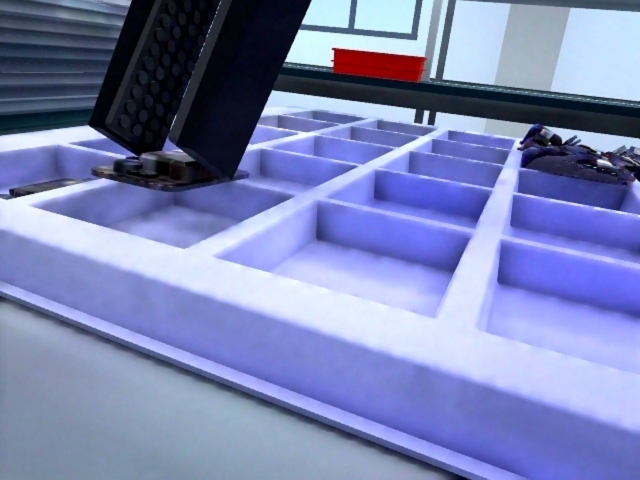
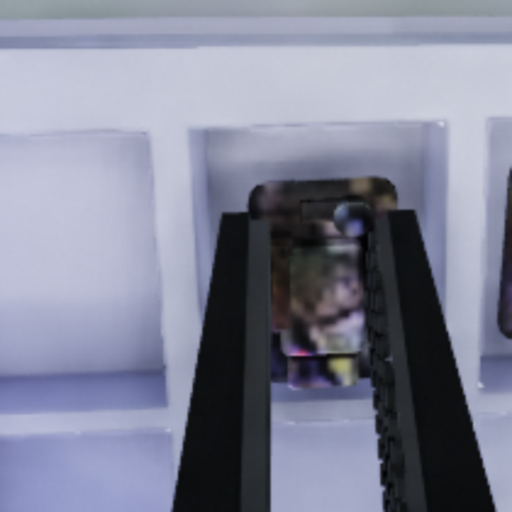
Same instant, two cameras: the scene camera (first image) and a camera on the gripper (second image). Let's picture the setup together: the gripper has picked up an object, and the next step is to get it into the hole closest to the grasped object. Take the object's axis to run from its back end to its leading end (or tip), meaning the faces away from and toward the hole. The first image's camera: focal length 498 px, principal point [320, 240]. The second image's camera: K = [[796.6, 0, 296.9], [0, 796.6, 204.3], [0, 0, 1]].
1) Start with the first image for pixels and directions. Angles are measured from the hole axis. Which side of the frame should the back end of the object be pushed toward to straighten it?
Left

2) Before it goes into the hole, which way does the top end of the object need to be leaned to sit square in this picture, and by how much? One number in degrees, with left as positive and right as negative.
2.8°

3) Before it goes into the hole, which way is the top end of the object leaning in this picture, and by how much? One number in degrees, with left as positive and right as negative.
-2.8°

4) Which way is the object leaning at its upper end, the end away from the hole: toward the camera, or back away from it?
Back away from it

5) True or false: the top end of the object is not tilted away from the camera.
False
